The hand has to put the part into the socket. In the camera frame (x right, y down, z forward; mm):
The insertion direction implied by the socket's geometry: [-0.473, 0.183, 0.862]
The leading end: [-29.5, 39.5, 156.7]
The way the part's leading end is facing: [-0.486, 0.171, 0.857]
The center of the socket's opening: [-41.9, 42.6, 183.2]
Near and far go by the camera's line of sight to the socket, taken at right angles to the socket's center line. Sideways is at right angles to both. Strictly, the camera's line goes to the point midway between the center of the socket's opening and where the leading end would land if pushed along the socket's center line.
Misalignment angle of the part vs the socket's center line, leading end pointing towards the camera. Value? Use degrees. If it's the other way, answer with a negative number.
+1
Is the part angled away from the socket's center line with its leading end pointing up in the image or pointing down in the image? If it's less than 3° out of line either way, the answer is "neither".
neither
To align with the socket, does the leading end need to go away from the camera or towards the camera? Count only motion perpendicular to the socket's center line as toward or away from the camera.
away
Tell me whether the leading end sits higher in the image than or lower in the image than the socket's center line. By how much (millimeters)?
lower, 2.6 mm
